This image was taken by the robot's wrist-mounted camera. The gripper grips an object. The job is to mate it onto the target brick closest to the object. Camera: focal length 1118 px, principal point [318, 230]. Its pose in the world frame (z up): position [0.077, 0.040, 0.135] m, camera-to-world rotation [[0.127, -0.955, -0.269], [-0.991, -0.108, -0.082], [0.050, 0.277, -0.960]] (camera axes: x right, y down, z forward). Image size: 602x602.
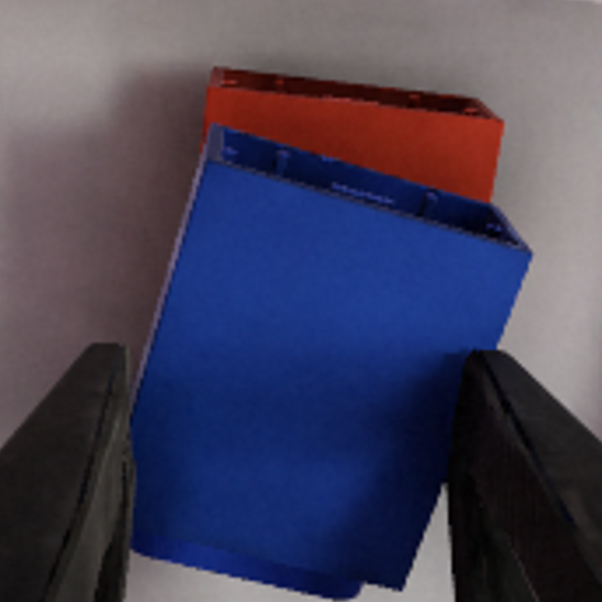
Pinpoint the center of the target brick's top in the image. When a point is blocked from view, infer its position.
[334, 276]
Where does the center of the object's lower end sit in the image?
[303, 327]
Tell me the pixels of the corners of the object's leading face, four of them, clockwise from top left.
[210, 121], [498, 205], [384, 510], [116, 444]
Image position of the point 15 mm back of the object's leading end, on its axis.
[310, 387]
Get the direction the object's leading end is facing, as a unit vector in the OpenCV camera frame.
[-0.06, -0.30, 0.95]
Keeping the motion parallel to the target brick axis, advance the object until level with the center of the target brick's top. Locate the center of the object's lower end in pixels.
[302, 322]
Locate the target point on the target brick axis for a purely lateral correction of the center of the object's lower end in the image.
[335, 281]
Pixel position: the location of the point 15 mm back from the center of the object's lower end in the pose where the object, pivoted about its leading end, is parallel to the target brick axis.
[308, 383]
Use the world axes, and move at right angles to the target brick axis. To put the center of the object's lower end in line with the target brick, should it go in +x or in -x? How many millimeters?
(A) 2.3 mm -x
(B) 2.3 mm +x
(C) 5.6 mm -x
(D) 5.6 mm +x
D
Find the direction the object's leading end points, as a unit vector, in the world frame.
[0.03, 0.02, -1.00]
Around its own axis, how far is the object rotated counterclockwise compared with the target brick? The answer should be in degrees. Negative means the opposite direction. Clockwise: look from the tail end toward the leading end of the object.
-10
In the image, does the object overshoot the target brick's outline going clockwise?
Yes.
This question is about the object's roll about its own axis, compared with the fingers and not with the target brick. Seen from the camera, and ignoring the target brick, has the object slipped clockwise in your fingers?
Yes
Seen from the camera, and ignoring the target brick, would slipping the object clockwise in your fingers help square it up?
No
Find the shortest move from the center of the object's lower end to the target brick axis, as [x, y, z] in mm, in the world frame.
[5.6, -2.8, 0.0]
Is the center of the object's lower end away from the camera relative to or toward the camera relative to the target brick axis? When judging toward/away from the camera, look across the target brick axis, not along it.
away
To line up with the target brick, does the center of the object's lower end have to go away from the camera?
no
